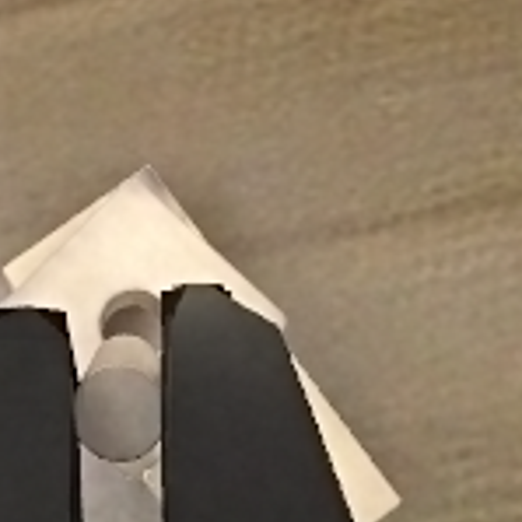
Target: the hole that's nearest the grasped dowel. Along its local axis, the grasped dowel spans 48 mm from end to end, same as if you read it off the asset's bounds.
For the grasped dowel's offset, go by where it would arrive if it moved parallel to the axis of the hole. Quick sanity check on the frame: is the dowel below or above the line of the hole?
Below
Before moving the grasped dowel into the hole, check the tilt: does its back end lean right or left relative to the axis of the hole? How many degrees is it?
left, 2°
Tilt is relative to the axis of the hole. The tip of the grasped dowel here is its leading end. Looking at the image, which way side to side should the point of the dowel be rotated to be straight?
Left
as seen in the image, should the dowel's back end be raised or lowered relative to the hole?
it should be raised.
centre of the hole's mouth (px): [135, 324]
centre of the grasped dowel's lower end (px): [125, 371]
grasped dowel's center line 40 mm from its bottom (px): [119, 404]
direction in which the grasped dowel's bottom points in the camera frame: [0.10, 0.17, 0.98]
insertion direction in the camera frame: [0.06, 0.32, 0.95]
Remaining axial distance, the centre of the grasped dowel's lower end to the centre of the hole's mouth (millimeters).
Unclear when looking along the axis: roughly 0 to 7 mm. A look from the side would settle it.
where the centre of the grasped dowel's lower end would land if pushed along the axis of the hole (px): [125, 373]
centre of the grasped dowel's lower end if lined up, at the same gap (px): [136, 321]
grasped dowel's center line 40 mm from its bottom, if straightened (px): [130, 341]
